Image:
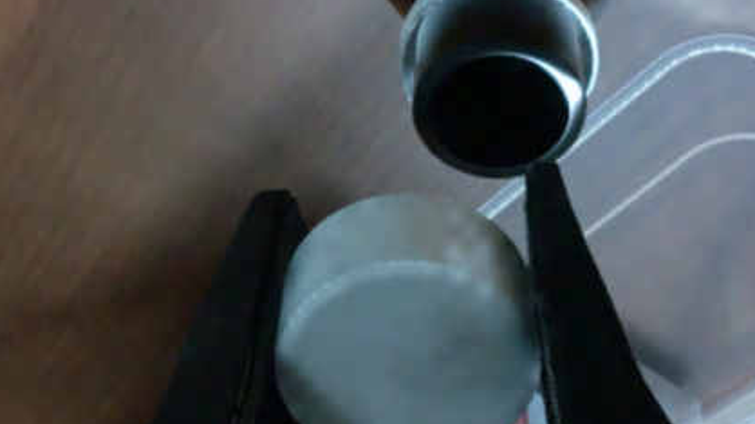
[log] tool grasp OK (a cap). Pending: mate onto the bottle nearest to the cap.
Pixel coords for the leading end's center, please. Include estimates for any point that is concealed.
(407, 300)
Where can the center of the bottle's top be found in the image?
(498, 113)
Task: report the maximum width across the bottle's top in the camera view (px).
176 px
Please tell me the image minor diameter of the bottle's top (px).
141 px
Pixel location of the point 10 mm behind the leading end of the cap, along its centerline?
(407, 351)
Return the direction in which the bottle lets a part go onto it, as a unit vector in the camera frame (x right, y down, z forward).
[0.06, -0.58, 0.81]
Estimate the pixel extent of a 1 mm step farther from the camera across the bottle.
5.7
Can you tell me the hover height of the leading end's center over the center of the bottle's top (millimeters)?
29.1 mm
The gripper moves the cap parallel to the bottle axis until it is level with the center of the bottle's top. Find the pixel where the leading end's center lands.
(418, 154)
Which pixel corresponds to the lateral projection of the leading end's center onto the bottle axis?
(502, 257)
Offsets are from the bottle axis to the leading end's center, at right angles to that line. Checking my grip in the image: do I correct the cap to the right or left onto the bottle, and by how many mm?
Right, 11.4 mm
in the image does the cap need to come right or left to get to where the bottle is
right
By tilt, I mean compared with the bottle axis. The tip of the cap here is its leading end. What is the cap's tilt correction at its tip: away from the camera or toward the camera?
The tip needs 10° toward the camera.
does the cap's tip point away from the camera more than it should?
yes
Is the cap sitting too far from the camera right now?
Yes
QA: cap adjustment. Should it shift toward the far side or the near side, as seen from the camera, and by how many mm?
Near side, 7.7 mm
